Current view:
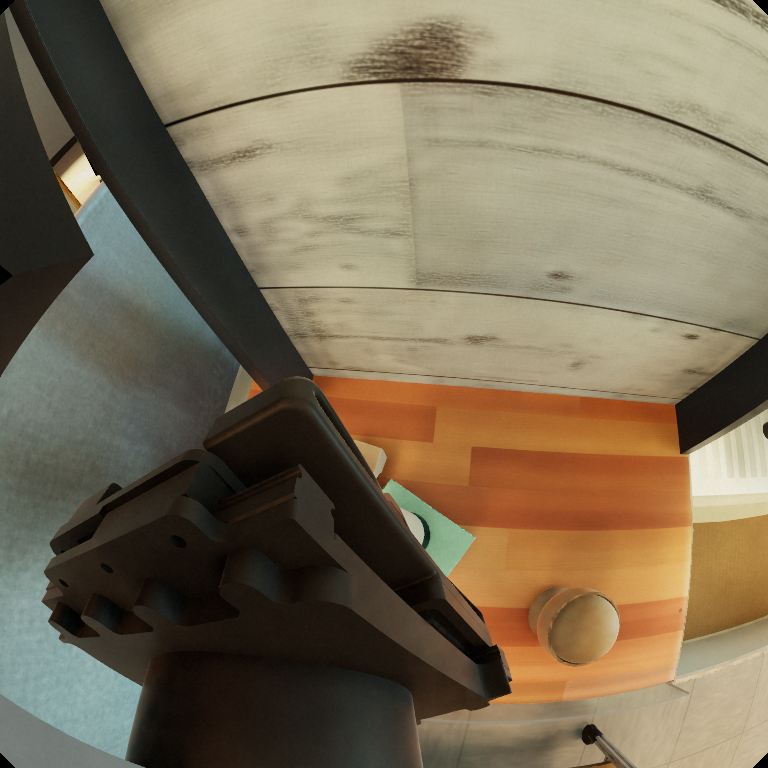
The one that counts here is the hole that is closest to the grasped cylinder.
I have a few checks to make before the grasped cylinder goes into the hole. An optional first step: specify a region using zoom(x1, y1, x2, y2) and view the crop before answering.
zoom(370, 460, 480, 570)
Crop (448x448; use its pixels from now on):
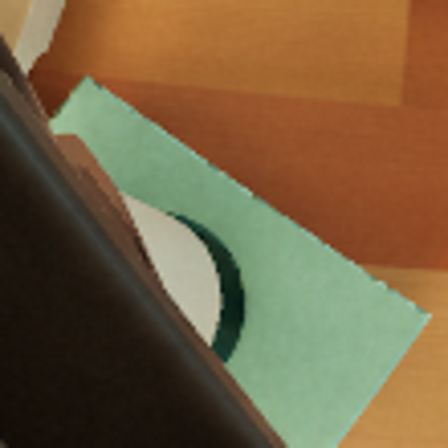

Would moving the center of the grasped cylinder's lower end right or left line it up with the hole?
right

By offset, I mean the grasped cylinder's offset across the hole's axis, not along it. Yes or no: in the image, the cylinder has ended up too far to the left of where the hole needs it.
Yes

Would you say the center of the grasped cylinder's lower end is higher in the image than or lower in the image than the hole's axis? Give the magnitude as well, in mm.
higher, 0.4 mm

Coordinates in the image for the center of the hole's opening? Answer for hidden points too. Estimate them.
[148, 305]

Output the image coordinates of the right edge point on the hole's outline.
[246, 302]

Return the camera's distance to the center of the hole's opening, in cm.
23.0 cm

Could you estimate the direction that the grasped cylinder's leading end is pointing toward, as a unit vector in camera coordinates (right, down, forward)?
[0.35, 0.46, 0.82]

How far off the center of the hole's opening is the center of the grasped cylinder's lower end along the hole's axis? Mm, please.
Can't tell exactly when looking along the axis: about 0 to 16 mm. A side view would settle it.

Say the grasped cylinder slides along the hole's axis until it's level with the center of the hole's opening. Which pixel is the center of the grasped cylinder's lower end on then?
[129, 303]
